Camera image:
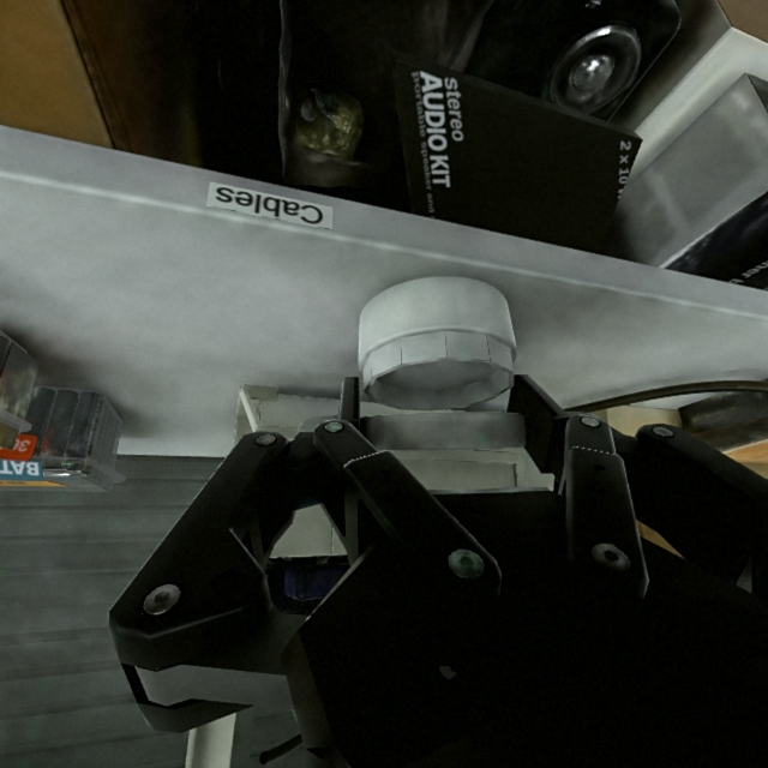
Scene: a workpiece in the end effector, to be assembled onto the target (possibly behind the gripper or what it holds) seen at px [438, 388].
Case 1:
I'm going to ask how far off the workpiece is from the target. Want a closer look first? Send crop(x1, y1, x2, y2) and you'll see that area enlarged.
crop(300, 280, 560, 540)
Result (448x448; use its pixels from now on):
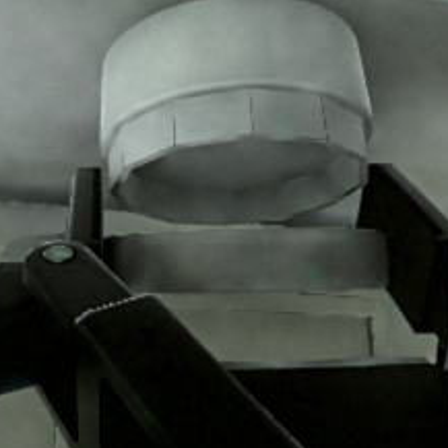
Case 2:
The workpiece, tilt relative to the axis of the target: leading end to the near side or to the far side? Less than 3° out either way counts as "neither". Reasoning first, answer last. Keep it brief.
Leading end at [237, 234]
10 mm back along its center line: [238, 279]
If it were straight, that would be at [240, 277]
The difference has a component of 2.4 px to the far side
At about 0.99 px/mm, that's 2.4 / 0.99 = 2.4 mm
Its back end leans asin(2.4 / 10) = 14° that way, so its leading end points to the near side
Answer: near side
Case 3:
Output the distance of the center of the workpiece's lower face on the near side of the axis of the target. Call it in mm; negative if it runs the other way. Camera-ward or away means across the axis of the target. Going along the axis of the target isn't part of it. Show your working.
Leading end at [237, 234], target at [238, 188]
Gap along the axis ≈ 8.9 mm
Pushed straight on, it lands at [234, 197]
Its miss has a component of 9.4 px to the far side
Scale that way ≈ 1.48 px/mm
Offset = 9.4 / 1.48 = 6.4 mm
Answer: -6.4
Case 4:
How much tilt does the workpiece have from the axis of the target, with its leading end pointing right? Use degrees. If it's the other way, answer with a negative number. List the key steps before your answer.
Leading end at [237, 234]
10 mm back along its center line: [238, 279]
If it were straight, that would be at [240, 277]
The difference has a component of 2.1 px left
At about 4.5 px/mm, that's 2.1 / 4.5 = 0.5 mm
Its back end leans asin(0.5 / 10) = 3° that way, so its leading end points right
Answer: +3
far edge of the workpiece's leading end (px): [239, 239]
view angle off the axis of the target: 70°
